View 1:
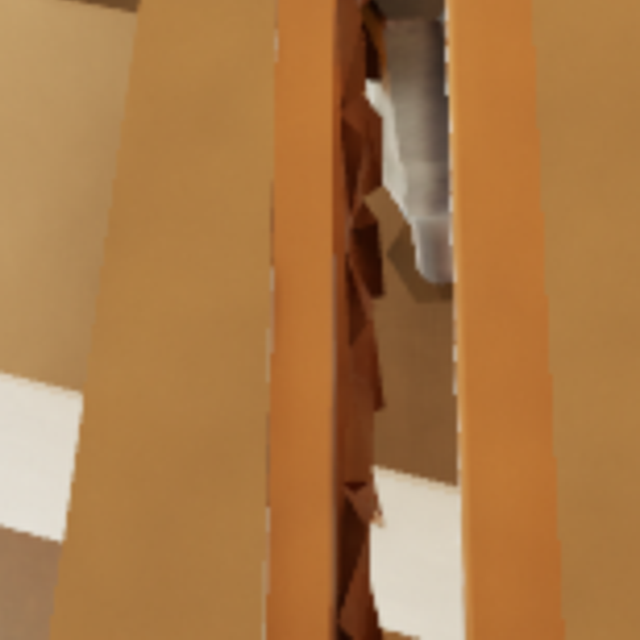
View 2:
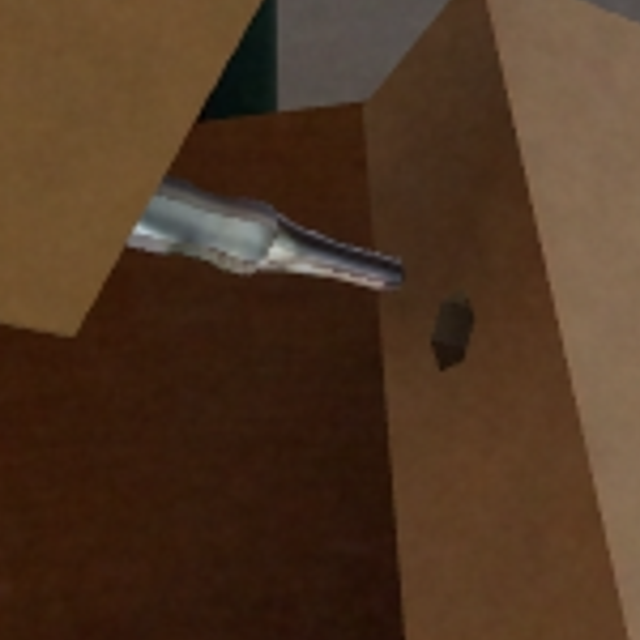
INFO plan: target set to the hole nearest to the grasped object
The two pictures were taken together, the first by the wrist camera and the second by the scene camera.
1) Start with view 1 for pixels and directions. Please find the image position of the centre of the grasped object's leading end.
(440, 265)
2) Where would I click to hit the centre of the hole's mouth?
(444, 252)
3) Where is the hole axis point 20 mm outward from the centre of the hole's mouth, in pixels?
(398, 80)
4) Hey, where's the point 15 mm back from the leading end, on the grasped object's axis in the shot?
(427, 127)
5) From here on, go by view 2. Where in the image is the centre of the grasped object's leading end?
(399, 277)
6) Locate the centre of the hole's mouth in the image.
(452, 329)
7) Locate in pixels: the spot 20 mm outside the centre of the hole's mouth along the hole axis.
(186, 271)
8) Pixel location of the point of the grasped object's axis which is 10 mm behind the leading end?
(263, 241)
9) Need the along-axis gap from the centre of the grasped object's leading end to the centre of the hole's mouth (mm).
6
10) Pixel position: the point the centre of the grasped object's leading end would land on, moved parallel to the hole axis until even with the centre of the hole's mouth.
(471, 294)
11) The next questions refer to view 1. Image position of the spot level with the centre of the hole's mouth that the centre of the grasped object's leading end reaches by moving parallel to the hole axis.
(452, 309)
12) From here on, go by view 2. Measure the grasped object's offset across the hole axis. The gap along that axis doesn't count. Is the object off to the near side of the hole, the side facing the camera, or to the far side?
near
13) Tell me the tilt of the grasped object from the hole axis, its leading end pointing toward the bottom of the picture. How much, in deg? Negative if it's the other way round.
1
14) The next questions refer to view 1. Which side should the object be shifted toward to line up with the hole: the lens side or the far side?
the far side
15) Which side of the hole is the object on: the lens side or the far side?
the lens side
